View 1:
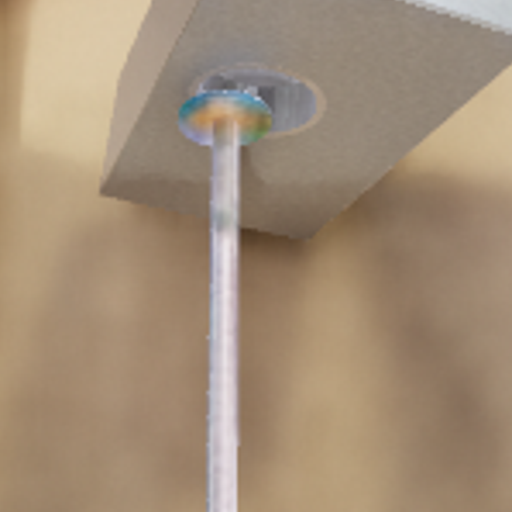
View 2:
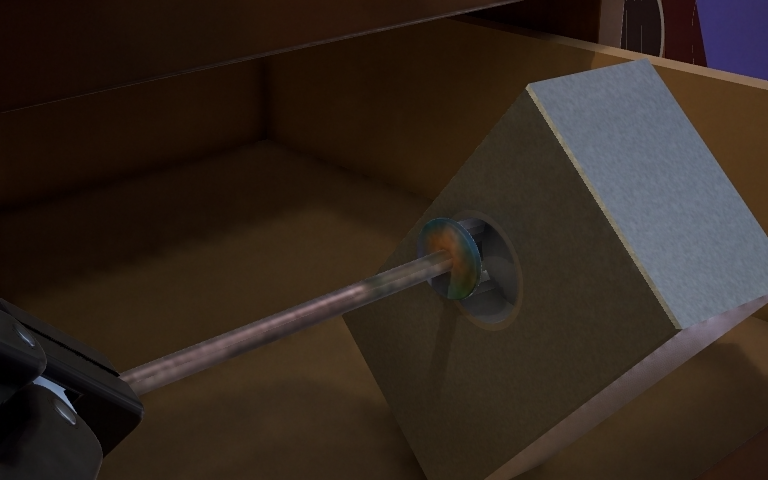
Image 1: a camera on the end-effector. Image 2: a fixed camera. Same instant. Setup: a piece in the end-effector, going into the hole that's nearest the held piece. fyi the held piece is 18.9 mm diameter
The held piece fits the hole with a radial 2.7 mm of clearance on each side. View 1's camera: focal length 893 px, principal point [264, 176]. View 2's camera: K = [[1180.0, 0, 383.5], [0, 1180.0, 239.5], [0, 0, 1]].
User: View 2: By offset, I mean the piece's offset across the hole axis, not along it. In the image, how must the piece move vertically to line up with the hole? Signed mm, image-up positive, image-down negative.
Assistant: -5 mm
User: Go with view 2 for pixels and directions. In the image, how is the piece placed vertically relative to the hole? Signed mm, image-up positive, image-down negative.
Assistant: +5 mm
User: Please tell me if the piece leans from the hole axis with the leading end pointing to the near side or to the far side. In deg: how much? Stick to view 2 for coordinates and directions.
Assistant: 4° to the far side
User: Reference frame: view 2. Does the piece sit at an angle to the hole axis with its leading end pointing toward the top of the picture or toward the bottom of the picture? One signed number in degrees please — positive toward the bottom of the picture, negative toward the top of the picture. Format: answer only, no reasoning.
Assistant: -3
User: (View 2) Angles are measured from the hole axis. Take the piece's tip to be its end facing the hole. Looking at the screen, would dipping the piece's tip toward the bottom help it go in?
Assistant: Yes
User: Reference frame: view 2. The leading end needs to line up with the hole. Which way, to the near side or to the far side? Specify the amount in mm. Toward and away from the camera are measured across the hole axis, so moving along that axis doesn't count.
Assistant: 4 mm to the near side
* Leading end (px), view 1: [225, 115]
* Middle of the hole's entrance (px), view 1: [256, 102]
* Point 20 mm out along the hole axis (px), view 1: [248, 192]
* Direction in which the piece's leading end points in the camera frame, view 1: [-0.01, -0.88, 0.47]
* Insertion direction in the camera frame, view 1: [0.07, -0.89, 0.45]
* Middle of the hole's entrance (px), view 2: [480, 270]
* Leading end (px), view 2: [451, 257]
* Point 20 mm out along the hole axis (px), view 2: [409, 293]
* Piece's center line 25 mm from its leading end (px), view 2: [368, 290]
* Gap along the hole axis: 3 mm
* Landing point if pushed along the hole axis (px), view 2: [463, 254]
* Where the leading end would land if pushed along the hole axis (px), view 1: [226, 100]
